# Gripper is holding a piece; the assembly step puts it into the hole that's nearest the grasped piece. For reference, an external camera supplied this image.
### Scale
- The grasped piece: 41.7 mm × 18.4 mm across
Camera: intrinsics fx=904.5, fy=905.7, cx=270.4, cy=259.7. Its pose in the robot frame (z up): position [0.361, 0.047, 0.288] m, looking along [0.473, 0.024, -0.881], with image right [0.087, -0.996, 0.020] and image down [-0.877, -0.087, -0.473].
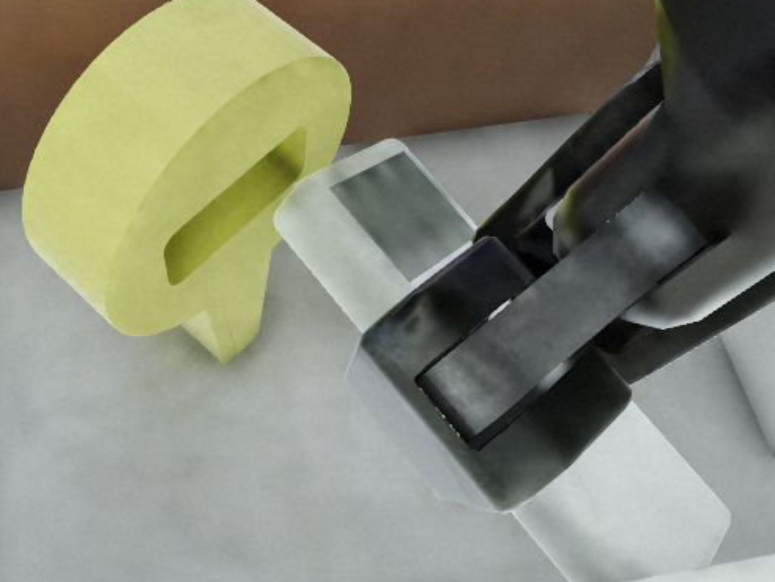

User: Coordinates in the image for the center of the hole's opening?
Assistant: (238, 206)
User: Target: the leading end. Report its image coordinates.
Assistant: (332, 173)
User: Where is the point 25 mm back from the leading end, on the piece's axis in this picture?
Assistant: (398, 250)
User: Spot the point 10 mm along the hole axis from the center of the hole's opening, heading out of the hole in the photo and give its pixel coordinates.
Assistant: (269, 231)
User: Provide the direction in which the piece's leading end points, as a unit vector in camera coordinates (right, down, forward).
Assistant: [-0.62, -0.76, 0.19]
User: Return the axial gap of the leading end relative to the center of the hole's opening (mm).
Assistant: 8
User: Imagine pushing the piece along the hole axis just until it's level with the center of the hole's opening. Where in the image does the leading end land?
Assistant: (307, 154)
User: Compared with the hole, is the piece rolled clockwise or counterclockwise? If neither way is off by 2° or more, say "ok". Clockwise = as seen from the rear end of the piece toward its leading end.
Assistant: clockwise
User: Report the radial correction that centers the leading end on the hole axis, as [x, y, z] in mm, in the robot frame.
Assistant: [-18.9, 15.2, 3.4]
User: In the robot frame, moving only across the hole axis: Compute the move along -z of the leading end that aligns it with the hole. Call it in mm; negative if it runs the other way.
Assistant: -3
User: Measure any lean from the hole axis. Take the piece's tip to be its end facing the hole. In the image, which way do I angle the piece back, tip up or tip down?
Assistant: Tip down
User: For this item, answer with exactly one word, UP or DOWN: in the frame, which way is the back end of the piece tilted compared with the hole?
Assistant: DOWN
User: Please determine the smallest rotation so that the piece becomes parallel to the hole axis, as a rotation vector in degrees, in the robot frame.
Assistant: [-8, 6, 7]
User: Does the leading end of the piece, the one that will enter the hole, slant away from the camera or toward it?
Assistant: toward
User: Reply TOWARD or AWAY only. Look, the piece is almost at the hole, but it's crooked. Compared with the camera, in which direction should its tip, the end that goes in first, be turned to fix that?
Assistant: AWAY
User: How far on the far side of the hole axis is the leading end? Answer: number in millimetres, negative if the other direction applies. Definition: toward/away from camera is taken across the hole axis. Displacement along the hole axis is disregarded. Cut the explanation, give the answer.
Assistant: 14
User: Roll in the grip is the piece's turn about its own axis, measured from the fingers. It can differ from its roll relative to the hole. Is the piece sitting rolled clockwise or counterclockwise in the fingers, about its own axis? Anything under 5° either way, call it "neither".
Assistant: clockwise
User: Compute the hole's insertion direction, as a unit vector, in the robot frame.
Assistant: [0.63, 0.78, 0.00]
